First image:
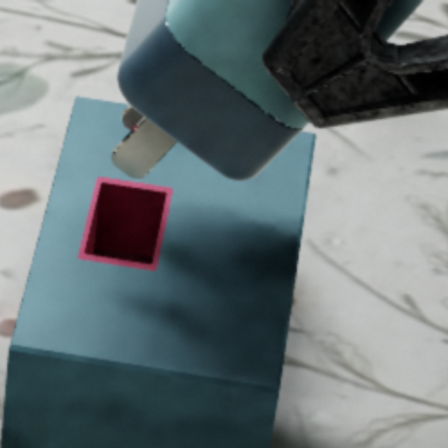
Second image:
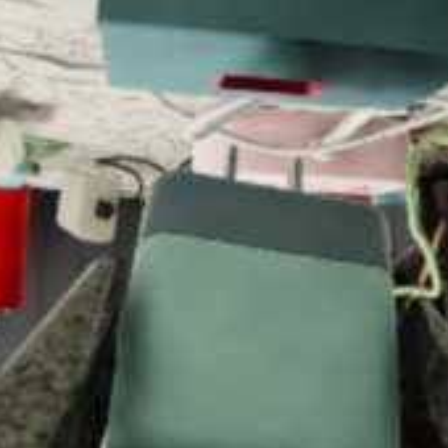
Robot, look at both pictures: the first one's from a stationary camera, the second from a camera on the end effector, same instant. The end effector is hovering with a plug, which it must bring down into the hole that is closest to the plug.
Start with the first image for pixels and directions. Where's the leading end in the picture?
(127, 150)
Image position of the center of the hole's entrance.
(126, 222)
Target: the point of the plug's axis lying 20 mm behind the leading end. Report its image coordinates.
(206, 65)
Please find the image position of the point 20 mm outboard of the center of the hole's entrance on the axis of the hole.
(137, 122)
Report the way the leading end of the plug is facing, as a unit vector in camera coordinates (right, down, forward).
[-0.59, 0.61, 0.52]
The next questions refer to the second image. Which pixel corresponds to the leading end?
(263, 157)
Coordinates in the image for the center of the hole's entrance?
(268, 85)
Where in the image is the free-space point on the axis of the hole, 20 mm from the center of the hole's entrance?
(264, 186)
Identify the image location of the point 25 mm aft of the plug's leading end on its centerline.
(257, 268)
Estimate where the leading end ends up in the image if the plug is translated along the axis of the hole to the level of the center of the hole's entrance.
(266, 87)
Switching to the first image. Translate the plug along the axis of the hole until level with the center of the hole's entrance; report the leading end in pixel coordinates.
(119, 220)
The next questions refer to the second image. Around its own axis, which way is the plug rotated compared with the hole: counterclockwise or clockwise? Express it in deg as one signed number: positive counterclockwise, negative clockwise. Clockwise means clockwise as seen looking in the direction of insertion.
-2
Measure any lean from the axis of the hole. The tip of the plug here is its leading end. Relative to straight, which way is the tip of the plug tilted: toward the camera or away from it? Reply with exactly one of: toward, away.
away
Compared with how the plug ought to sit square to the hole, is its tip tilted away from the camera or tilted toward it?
Away from the camera
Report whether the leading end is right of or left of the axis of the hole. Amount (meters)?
0.0004 m left
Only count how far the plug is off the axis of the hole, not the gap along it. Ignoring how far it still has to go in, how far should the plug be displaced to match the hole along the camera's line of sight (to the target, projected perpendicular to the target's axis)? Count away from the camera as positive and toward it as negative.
-1.1 mm
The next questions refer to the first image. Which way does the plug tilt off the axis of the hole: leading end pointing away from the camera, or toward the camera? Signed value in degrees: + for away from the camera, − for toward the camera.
-5
